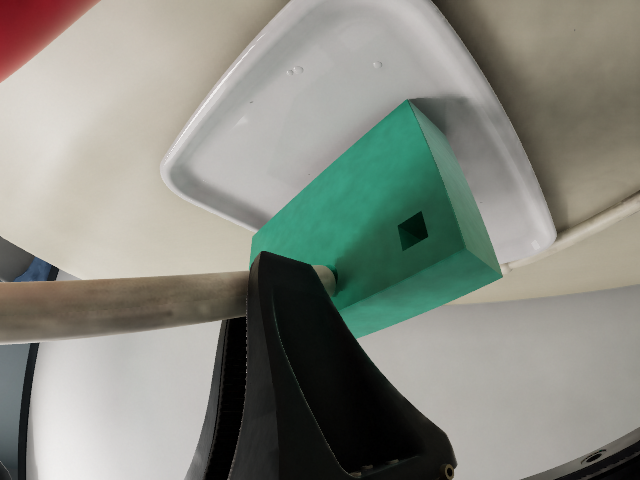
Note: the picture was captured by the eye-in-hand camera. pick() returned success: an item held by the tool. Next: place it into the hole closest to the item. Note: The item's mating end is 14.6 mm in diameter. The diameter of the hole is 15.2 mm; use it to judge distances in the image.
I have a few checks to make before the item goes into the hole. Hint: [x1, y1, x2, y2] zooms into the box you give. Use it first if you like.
[220, 150, 380, 310]
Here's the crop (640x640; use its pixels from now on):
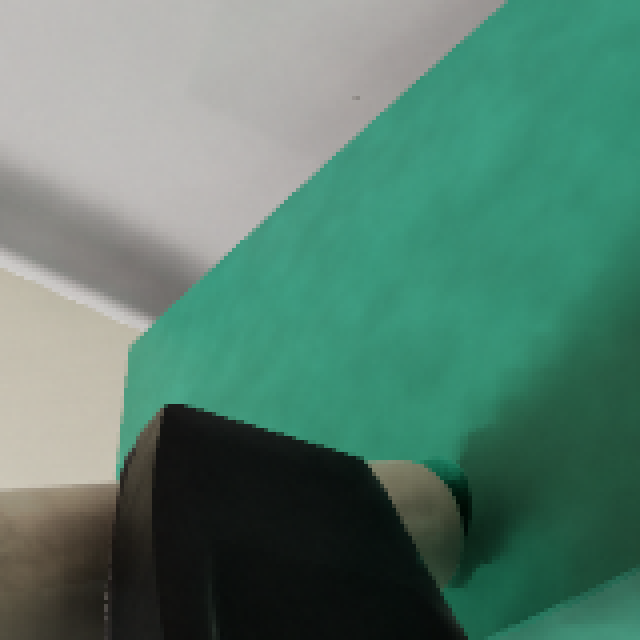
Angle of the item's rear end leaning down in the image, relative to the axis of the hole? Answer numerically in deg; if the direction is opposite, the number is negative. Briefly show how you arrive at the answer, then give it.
Leading end at [419, 530]
30 mm back along its center line: [180, 562]
If it were straight, that would be at [160, 437]
The difference has a component of 108.8 px down in the image
At about 11.5 px/mm, that's 108.8 / 11.5 = 9.5 mm
Its rear end leans asin(9.5 / 30) = 18° that way, so its leading end points up in the image
=> 18
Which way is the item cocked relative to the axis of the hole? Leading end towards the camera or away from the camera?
away
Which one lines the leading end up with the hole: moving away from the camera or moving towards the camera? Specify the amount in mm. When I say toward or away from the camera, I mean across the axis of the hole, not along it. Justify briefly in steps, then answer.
Leading end at [419, 530], hole at [421, 527]
Gap along the axis ≈ 2.5 mm
Pushed straight in, it lands at [438, 537]
Its miss has a component of 18.7 px towards the camera
Scale that way ≈ 5.77 px/mm
Offset = 18.7 / 5.77 = 3.2 mm
=> 3.2 mm away
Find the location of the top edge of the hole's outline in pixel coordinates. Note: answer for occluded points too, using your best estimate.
[446, 458]
